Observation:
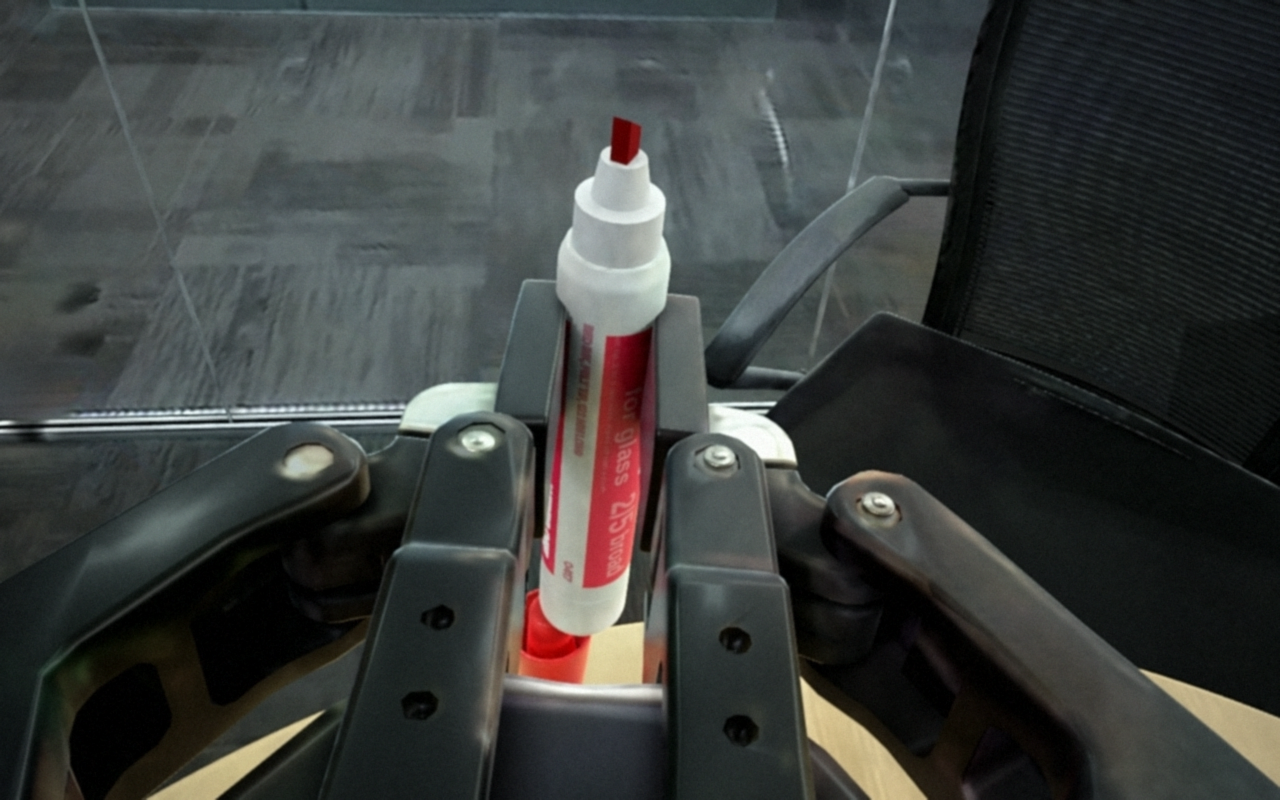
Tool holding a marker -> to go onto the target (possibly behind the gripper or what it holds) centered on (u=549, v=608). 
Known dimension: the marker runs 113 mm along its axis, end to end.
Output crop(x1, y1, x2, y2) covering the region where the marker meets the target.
crop(500, 510, 690, 700)
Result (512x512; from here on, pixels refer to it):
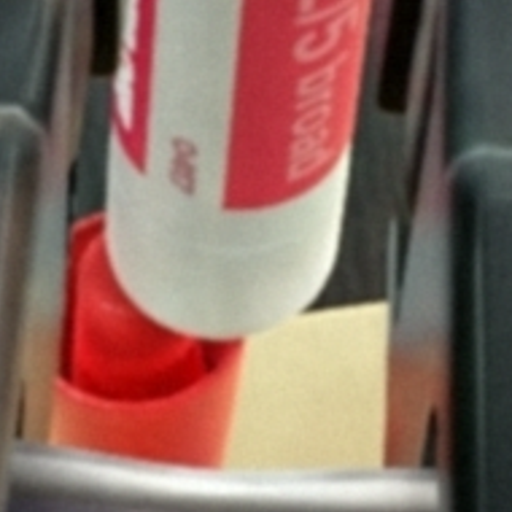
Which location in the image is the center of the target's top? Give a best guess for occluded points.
[133, 266]
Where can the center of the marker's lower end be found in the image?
[220, 243]
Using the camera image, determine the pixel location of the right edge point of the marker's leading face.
[334, 242]
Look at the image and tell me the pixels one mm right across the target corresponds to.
12.7
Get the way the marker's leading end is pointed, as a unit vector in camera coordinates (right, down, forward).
[-0.10, 0.71, 0.69]
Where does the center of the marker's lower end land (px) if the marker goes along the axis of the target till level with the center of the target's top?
[220, 254]
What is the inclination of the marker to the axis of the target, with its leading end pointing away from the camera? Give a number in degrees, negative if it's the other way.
1.2
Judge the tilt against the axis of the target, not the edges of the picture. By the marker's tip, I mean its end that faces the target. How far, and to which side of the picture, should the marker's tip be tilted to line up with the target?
2.9° to the right
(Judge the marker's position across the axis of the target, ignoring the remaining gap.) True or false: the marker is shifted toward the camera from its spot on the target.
False
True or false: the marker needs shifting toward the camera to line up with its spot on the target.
True
